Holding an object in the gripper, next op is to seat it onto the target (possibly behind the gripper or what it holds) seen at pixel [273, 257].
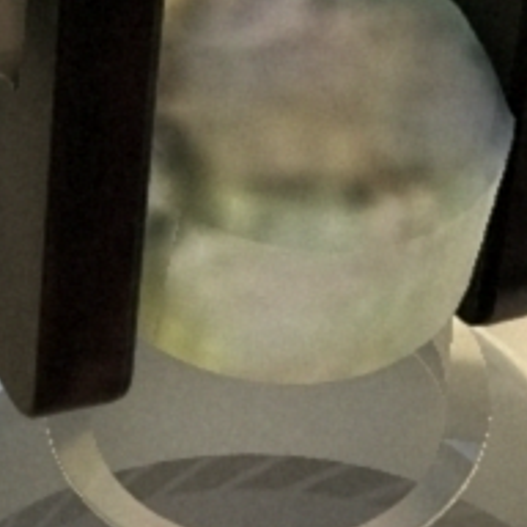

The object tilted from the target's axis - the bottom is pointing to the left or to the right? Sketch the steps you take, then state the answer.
Bottom at (267, 219)
10 mm back along its center line: (293, 113)
If it were straight, that would be at (270, 107)
The difference has a component of 22.5 px to the right
At about 16.03 px/mm, that's 22.5 / 16.03 = 1.4 mm
Its tail end leans asin(1.4 / 10) = 8° that way, so its bottom points to the left
=> Left

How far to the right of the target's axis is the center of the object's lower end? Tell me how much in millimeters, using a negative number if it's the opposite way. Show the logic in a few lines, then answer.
Bottom at (267, 219), target at (273, 257)
Gap along the axis ≈ 3.8 mm
Pushed straight on, it lands at (266, 260)
Its miss has a component of 7.2 px to the left
Scale that way ≈ 15.42 px/mm
Offset = 7.2 / 15.42 = 0.5 mm
=> -0.5

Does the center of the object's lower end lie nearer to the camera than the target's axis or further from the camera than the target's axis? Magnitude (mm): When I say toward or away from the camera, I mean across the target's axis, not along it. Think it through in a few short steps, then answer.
Bottom at (267, 219), target at (273, 257)
Gap along the axis ≈ 3.8 mm
Pushed straight on, it lands at (266, 260)
Its miss has a component of 2.9 px nearer to the camera
Scale that way ≈ 11.13 px/mm
Offset = 2.9 / 11.13 = 0.3 mm
=> 0.3 mm nearer

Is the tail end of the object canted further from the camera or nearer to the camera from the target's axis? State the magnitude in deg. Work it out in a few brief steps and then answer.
Bottom at (267, 219)
10 mm back along its center line: (293, 113)
If it were straight, that would be at (270, 107)
The difference has a component of 4.5 px nearer to the camera
At about 11.13 px/mm, that's 4.5 / 11.13 = 0.4 mm
Its tail end leans asin(0.4 / 10) = 2° that way, so its bottom points further from the camera
=> 2° nearer
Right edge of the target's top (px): (459, 263)
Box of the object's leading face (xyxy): [57, 66, 472, 384]
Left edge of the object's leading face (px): (57, 192)
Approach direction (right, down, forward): [-0.04, 0.72, 0.69]
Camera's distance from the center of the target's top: 25.6 cm
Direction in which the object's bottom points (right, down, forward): [-0.18, 0.68, 0.71]
